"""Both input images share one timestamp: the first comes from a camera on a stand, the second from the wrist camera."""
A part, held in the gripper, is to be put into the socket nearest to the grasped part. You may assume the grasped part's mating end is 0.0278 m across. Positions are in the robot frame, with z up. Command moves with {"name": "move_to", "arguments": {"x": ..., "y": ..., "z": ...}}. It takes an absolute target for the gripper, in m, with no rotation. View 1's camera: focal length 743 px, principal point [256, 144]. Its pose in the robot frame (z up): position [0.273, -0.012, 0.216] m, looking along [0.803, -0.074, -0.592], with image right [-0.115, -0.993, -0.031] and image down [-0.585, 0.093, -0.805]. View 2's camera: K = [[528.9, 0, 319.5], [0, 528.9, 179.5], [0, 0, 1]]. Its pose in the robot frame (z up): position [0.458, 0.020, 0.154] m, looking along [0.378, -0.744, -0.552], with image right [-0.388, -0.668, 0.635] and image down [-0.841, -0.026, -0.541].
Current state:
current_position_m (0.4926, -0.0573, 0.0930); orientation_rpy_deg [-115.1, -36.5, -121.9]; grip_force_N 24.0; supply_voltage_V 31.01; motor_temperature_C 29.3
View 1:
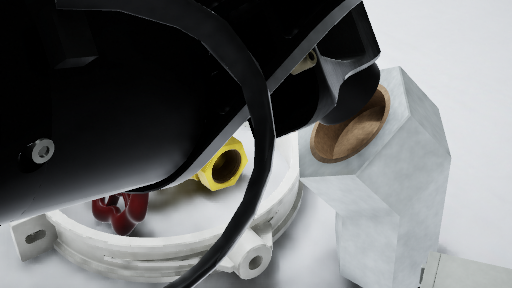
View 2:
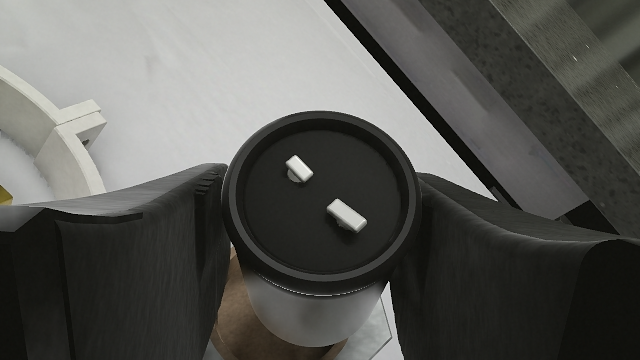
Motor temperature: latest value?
29.3 C

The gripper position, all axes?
(0.4926, -0.0573, 0.0930)

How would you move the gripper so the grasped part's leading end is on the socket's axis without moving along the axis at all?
{"name": "move_to", "arguments": {"x": 0.4934, "y": -0.0518, "z": 0.0884}}
